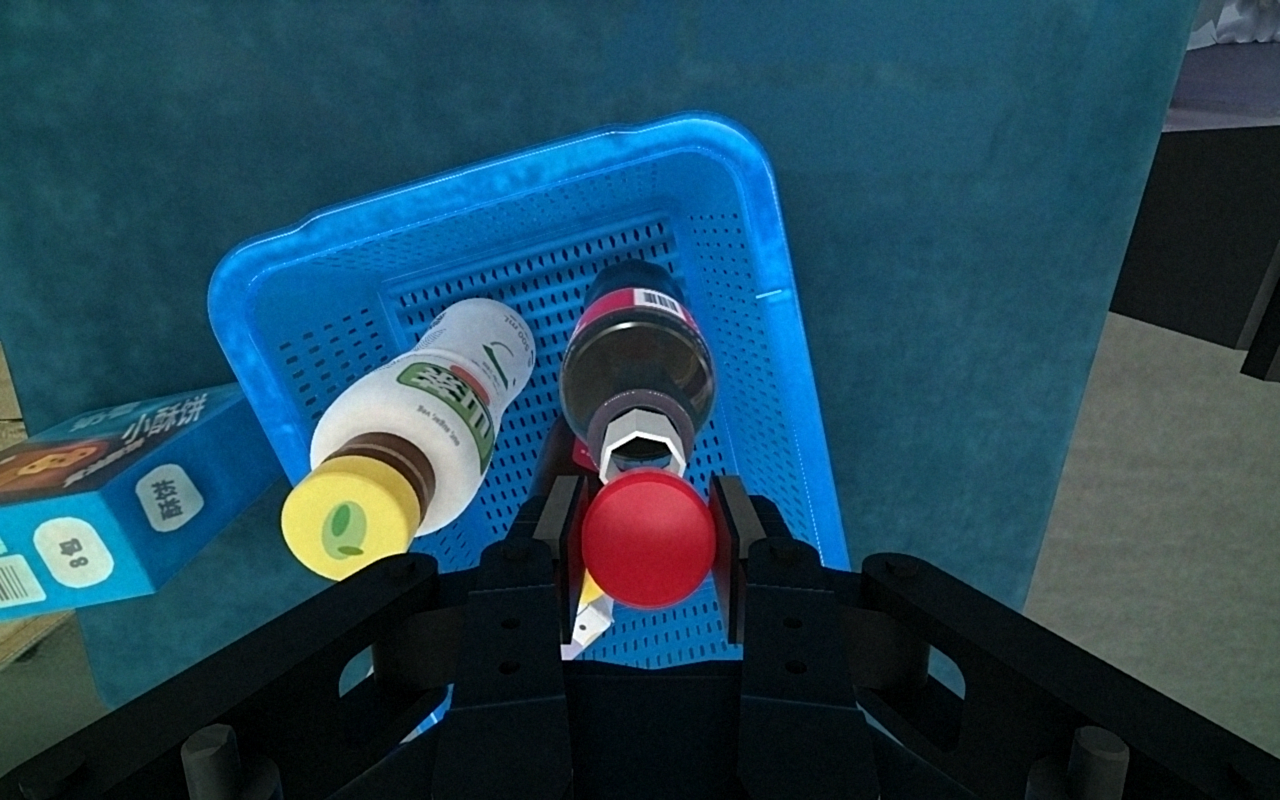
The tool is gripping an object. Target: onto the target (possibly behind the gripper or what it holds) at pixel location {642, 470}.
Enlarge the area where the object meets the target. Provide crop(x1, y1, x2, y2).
crop(540, 400, 800, 660)
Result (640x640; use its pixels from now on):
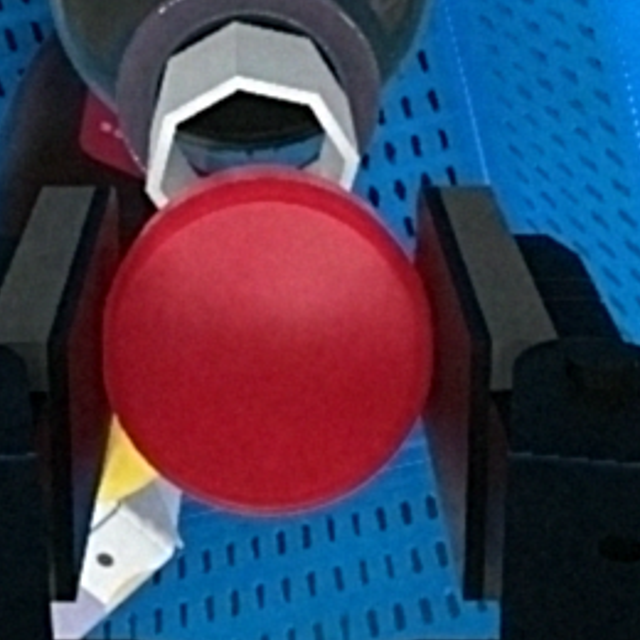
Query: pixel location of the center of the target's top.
(252, 174)
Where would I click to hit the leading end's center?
(265, 314)
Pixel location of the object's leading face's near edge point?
(256, 165)
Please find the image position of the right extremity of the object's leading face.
(413, 305)
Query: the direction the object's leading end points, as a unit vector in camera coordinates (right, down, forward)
[0.00, 0.04, 1.00]
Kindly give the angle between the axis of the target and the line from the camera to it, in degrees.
26°
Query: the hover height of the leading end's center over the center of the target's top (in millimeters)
26.7 mm
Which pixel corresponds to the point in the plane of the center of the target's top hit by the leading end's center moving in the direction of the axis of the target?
(258, 195)
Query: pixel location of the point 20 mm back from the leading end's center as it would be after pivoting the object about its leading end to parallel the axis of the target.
(272, 430)
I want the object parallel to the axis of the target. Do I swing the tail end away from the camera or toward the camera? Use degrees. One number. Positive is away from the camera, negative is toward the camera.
22
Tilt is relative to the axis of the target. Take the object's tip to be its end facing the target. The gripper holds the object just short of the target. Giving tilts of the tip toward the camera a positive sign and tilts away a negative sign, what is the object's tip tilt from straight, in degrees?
-22°
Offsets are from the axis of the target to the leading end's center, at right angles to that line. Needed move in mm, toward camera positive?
2.8 mm
